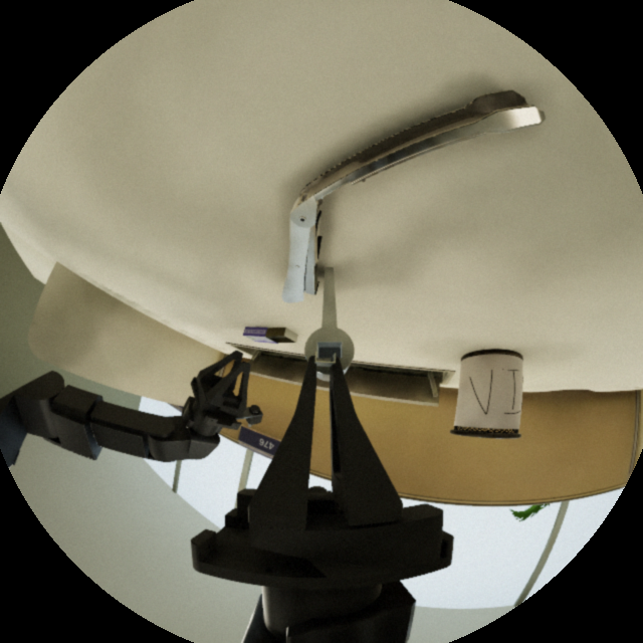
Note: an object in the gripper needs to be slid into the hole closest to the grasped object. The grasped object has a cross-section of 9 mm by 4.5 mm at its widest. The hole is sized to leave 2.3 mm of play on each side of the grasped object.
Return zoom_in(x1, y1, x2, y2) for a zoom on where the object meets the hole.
zoom_in(250, 330, 360, 440)
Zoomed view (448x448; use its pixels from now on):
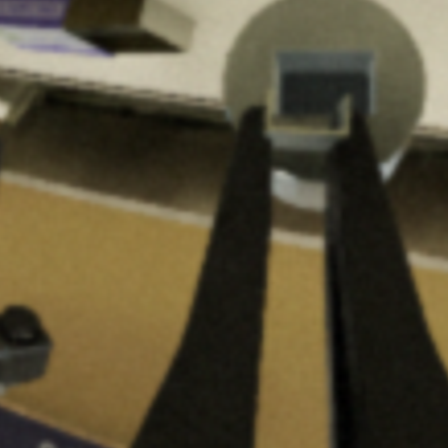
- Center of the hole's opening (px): [324, 82]
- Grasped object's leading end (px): [298, 132]
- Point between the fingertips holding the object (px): [301, 123]
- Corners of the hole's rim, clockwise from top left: [275, 50], [374, 50], [375, 115], [274, 114]
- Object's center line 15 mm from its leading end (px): [303, 121]
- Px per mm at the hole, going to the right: 7.3
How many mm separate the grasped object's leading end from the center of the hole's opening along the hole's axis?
Can't tell exactly from nearly end-on: probably 0 to 9 mm. A look from the side would settle it.
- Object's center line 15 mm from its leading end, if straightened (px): [296, 110]
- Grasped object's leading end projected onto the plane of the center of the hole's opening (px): [298, 133]
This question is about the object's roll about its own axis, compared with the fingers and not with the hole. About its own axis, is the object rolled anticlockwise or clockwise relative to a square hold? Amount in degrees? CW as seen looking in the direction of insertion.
Clockwise, 2 deg
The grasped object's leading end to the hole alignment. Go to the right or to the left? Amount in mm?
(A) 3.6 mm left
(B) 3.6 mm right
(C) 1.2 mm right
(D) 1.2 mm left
B
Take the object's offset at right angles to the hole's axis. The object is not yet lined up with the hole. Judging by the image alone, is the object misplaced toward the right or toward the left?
Toward the left
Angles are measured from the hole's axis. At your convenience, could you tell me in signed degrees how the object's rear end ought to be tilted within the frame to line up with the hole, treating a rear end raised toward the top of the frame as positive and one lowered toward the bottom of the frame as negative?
+5°
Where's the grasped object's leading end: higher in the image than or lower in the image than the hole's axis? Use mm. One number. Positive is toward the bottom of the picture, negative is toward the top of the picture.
+7.1
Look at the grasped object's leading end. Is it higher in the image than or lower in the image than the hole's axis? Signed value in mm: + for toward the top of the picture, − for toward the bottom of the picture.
-7.1
